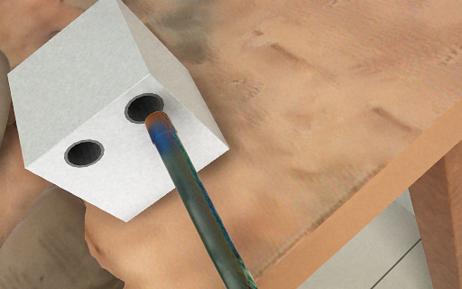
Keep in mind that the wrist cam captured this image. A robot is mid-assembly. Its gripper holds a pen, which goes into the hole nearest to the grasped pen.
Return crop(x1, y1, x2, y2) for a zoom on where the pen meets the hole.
crop(100, 40, 250, 190)
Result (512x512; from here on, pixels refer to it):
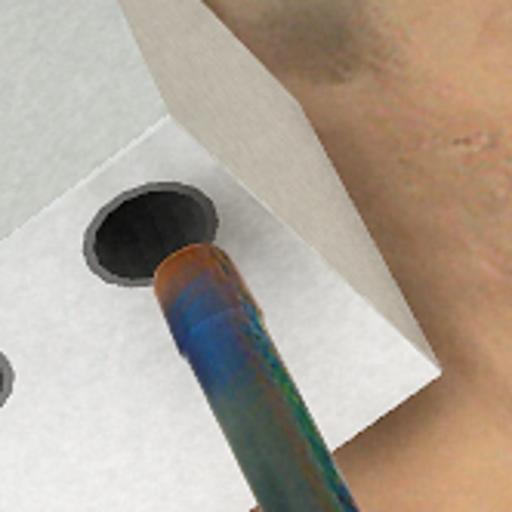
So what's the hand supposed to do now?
Swing the pen's back end 3° to the left and 15° toward the viewer, pivoting on its leading end. Move the pen 2 mm to the left and 2 mm away from the viewer. Then guide it straight in.
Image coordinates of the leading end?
(185,261)
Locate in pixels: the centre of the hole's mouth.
(151,235)
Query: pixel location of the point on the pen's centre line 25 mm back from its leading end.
(293,474)
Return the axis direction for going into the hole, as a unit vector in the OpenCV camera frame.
[-0.38, -0.69, 0.62]
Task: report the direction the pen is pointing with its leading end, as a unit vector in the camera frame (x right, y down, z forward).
[-0.45, -0.80, 0.39]
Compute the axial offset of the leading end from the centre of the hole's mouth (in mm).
8 mm
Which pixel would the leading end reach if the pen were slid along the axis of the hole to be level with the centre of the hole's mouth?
(163,211)
